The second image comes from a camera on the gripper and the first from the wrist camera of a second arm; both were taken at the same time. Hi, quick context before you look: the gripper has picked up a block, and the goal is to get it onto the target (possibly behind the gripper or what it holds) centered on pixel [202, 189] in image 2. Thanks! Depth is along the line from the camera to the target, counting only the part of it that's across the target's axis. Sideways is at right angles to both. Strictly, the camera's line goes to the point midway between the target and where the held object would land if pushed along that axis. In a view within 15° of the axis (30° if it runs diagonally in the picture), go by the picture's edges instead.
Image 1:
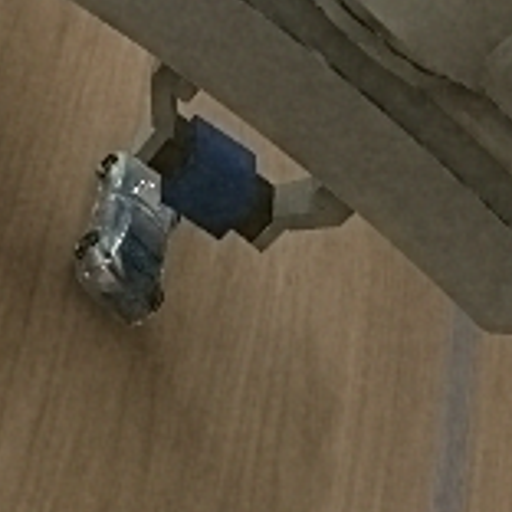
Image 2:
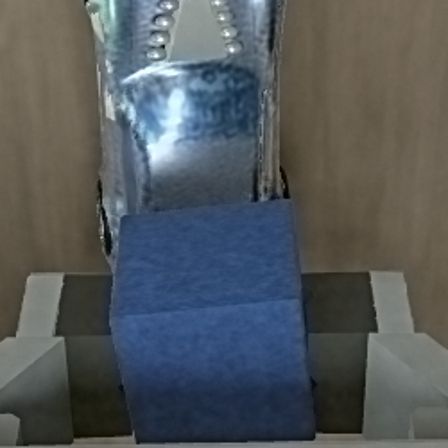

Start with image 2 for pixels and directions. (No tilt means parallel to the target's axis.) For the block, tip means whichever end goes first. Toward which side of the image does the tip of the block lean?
Right

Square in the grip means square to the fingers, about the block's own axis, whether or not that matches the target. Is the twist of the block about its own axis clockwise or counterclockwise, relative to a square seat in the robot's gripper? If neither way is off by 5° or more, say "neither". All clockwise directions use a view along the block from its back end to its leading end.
Counterclockwise

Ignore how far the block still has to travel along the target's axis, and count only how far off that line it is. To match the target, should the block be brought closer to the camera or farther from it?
Farther

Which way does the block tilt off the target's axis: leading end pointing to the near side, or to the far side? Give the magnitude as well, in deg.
Far side, 3°

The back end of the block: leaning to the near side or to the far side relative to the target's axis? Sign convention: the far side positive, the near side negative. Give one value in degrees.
-3

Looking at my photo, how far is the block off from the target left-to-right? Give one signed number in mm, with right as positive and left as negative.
-1 mm
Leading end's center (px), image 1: (190, 197)
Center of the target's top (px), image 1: (148, 235)
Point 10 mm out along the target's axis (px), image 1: (165, 223)
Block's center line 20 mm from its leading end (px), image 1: (219, 165)
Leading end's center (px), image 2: (216, 275)
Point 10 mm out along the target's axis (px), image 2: (212, 224)
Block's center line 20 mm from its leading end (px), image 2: (216, 360)
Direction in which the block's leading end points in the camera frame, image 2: [-0.06, -0.58, 0.81]
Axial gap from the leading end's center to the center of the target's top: 26 mm
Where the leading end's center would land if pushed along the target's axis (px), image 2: (191, 180)
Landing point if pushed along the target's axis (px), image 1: (145, 227)
